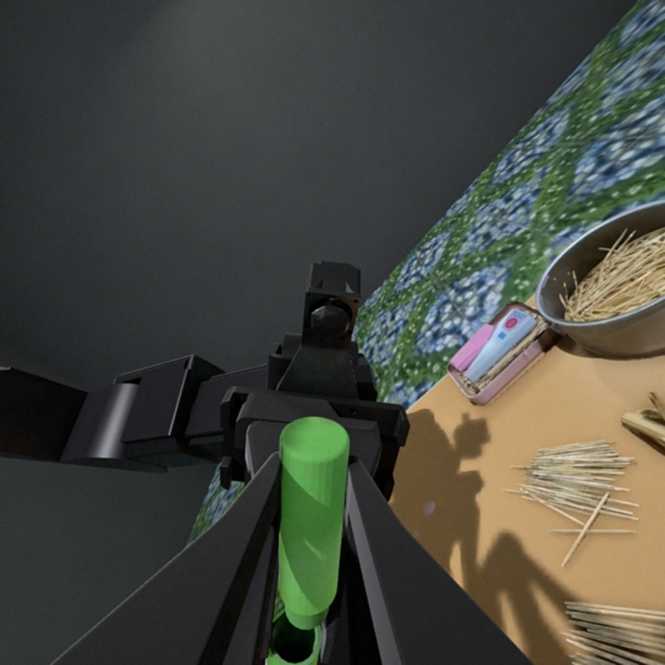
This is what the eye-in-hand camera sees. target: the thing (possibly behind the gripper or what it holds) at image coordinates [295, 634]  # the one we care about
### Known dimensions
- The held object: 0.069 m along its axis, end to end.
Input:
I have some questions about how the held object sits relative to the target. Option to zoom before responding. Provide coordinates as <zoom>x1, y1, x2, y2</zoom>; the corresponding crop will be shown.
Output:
<zoom>230, 425, 470, 665</zoom>
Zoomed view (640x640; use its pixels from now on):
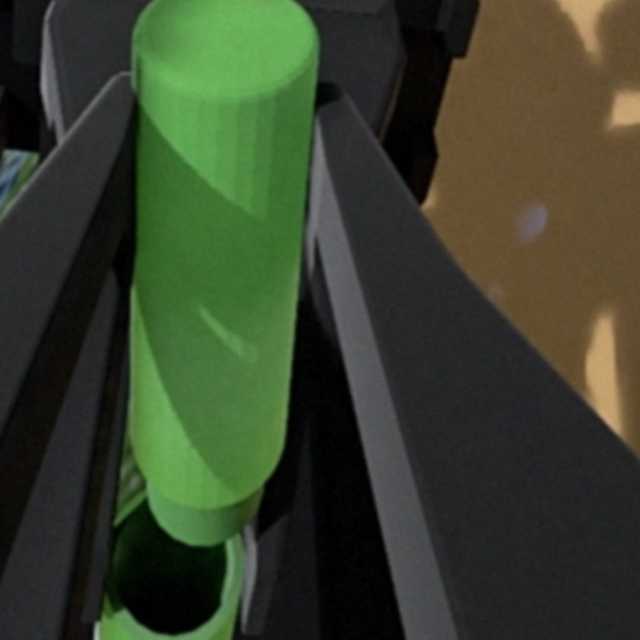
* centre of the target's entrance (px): [174, 559]
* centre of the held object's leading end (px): [205, 480]
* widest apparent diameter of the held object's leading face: 126 px
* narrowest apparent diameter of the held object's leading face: 116 px
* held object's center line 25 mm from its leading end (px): [212, 337]
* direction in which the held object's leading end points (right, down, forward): [-0.06, 0.94, 0.34]
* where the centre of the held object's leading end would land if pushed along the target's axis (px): [191, 559]
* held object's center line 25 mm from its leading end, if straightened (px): [228, 349]
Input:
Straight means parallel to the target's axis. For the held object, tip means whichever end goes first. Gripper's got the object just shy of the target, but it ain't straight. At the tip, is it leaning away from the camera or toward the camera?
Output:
Toward
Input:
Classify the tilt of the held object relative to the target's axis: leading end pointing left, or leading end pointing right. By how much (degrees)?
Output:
right, 5°
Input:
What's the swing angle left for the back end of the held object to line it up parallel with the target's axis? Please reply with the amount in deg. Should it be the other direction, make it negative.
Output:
-5
